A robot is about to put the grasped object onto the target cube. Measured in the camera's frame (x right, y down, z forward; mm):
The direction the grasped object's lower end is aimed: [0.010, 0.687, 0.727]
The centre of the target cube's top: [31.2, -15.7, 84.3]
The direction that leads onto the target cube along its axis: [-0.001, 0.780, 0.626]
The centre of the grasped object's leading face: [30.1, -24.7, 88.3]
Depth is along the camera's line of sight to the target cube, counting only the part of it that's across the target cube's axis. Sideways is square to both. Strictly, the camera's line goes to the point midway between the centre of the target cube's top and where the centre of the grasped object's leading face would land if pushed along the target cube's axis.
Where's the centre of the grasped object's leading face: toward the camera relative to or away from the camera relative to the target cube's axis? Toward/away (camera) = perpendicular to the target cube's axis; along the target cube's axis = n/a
away

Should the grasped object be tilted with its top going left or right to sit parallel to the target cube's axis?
left

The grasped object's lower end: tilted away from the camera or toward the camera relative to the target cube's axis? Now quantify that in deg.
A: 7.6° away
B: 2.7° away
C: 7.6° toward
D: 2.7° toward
A

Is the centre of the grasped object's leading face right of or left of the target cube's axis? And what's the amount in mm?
4.2 mm left
